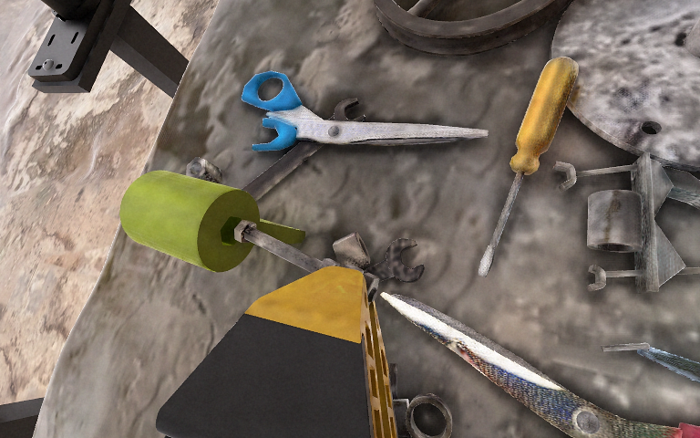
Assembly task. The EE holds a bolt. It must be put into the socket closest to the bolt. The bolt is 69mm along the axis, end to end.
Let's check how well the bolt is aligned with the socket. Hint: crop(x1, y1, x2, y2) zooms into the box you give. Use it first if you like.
crop(170, 180, 330, 340)
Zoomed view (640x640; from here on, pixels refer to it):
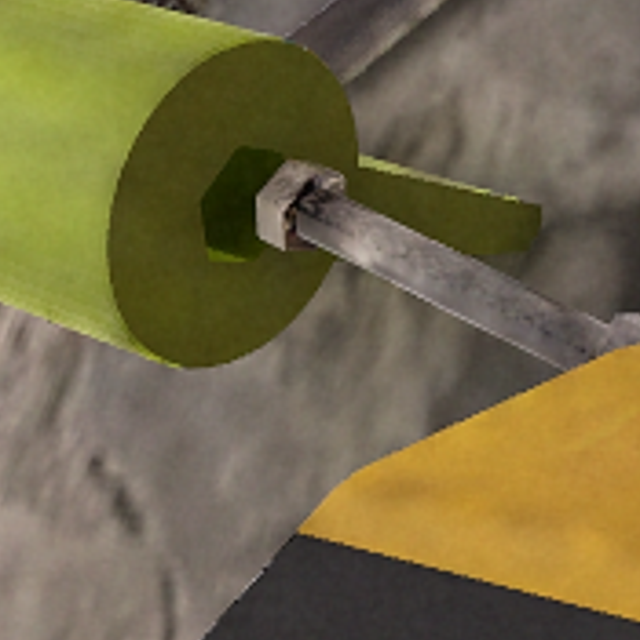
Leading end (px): (289,200)
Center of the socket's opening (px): (246,205)
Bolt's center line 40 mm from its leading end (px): (574,341)
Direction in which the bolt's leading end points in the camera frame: [-0.86, -0.35, 0.38]
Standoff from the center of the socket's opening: 8.0 mm
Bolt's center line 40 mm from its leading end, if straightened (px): (590,292)
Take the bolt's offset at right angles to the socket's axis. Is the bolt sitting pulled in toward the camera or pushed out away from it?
Pulled in toward the camera, 2.9 mm.
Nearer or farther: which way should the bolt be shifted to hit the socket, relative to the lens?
Farther
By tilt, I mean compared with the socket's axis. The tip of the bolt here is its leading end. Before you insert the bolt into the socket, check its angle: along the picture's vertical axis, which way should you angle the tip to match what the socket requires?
Down
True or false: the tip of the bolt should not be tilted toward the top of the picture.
True
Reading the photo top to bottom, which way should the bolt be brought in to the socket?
Toward the bottom
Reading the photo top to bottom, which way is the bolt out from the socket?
Toward the top
